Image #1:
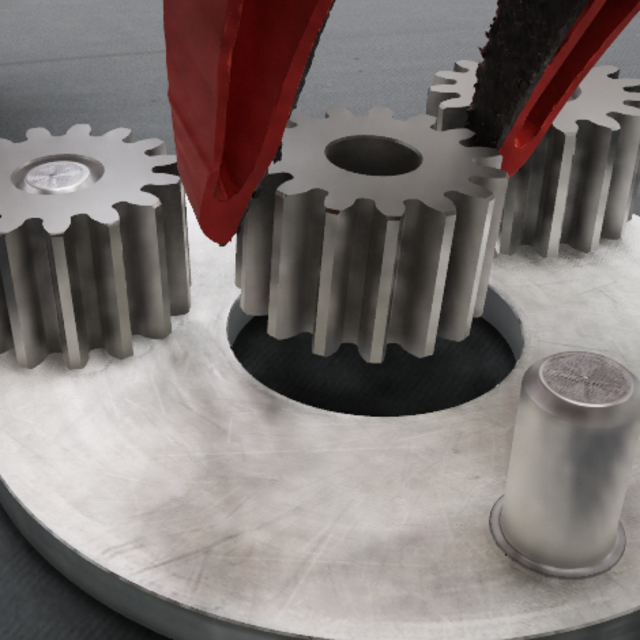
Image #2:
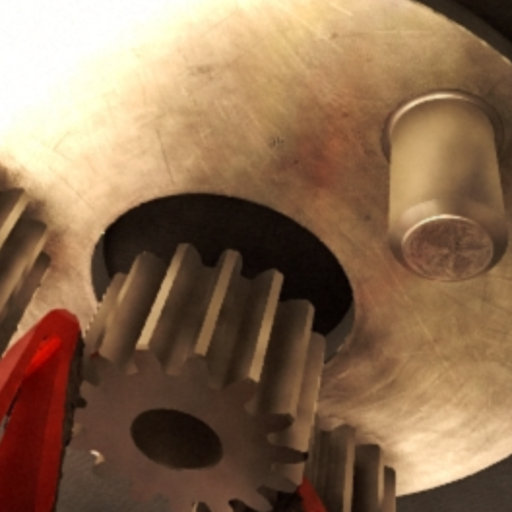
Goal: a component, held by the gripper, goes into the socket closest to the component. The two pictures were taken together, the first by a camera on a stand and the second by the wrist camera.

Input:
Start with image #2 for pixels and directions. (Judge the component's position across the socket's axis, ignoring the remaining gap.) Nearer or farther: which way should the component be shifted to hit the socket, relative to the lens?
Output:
Nearer
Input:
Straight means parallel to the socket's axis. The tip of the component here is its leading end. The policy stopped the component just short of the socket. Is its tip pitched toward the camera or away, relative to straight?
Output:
Its tip is pitched away from the camera.
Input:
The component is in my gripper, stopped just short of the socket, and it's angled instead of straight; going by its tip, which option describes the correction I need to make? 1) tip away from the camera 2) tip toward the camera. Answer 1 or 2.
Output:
2
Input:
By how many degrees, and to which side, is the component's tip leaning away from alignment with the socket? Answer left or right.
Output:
2 degrees, right
